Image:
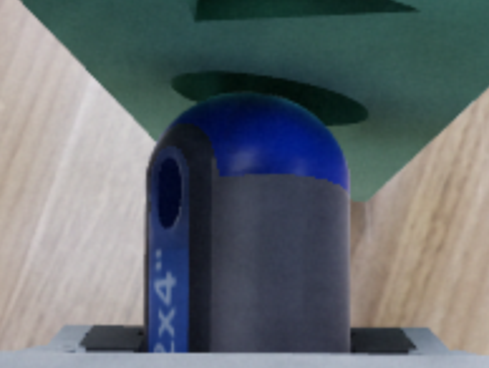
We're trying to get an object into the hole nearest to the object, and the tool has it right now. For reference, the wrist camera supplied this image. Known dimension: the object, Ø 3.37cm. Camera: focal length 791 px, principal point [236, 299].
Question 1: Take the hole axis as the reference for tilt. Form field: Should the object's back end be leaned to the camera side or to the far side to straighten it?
The back end should be leaned 8° to the far side.
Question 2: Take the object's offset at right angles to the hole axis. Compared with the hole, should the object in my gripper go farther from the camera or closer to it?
It should go farther from the camera.
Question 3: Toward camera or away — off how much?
4.0 mm toward the camera.
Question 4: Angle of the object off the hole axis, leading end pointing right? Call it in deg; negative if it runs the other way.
-9
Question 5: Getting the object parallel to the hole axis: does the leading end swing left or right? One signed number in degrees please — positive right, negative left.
9
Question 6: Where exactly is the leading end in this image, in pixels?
[248, 102]
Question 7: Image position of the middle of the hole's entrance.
[269, 101]
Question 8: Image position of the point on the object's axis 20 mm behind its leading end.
[247, 220]
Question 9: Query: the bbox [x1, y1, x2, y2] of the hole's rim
[169, 71, 368, 125]
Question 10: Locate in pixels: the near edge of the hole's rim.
[274, 76]
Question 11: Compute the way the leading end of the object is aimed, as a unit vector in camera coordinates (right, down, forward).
[0.01, -1.00, 0.09]
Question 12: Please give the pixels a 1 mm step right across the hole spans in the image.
5.8
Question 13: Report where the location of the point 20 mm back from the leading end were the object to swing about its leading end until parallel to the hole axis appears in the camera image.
[228, 220]
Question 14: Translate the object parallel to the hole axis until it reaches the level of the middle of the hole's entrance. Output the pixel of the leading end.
[249, 92]
